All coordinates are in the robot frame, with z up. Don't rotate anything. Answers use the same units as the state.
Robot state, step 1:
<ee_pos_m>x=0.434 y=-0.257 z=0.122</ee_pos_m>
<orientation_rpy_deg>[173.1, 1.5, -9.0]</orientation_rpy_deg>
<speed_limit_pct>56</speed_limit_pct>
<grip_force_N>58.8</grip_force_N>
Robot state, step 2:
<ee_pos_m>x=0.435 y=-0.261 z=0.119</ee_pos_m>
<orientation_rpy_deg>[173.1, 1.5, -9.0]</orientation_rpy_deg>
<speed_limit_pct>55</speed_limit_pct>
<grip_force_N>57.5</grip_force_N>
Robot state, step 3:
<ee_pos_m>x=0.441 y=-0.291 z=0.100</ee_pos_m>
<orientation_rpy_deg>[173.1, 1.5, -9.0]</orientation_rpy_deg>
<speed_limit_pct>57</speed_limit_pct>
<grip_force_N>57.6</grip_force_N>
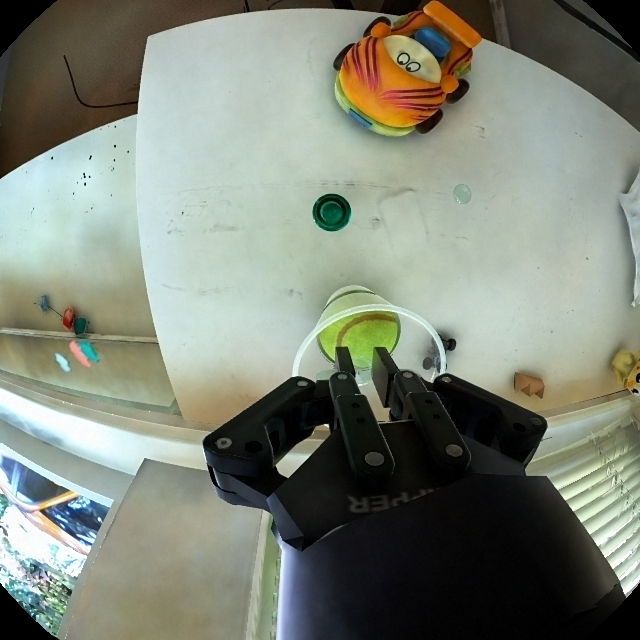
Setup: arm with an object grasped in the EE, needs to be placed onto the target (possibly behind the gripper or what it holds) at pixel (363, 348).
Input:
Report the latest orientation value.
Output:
[173.1, 1.5, -9.0]
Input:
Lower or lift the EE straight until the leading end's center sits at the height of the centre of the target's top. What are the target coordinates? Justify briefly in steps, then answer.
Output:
Now at x=0.441 y=-0.291 z=0.100
Move by x=0.000 y=0.000 z=-0.028
x: 0.441 + 0.000 = 0.441
y: -0.291 + 0.000 = -0.291
z: 0.100 - 0.028 = 0.072
Final answer: x=0.441 y=-0.291 z=0.072
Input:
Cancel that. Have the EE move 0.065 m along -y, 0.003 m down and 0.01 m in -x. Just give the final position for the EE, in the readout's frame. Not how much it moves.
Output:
x=0.431 y=-0.356 z=0.097
